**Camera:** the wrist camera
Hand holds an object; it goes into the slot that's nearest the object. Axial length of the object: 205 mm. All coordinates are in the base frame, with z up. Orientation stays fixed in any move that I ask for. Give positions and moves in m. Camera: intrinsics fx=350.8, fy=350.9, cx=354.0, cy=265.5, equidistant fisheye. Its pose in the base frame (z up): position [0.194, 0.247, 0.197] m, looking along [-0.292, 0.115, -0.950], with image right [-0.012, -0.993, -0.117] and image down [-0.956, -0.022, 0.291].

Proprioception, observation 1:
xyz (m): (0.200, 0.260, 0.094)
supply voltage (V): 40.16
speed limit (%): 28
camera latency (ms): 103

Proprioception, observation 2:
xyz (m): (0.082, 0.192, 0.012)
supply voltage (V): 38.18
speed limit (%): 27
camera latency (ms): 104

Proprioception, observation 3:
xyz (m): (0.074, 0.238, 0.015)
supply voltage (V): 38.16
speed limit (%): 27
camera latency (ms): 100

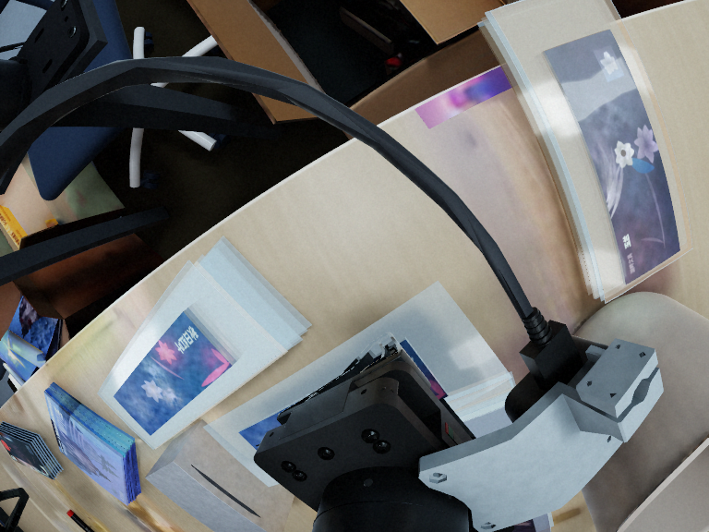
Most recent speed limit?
27%
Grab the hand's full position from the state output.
(0.074, 0.238, 0.015)
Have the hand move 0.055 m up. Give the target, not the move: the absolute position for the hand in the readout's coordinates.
(0.074, 0.238, 0.070)
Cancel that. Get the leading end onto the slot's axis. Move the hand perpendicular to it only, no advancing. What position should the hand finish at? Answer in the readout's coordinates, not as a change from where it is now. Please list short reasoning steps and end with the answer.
Now at (0.074, 0.238, 0.015)
Move by (-0.013, -0.011, 0.014)
x: 0.074 - 0.013 = 0.061
y: 0.238 - 0.011 = 0.227
z: 0.015 + 0.014 = 0.029
Answer: (0.061, 0.227, 0.029)
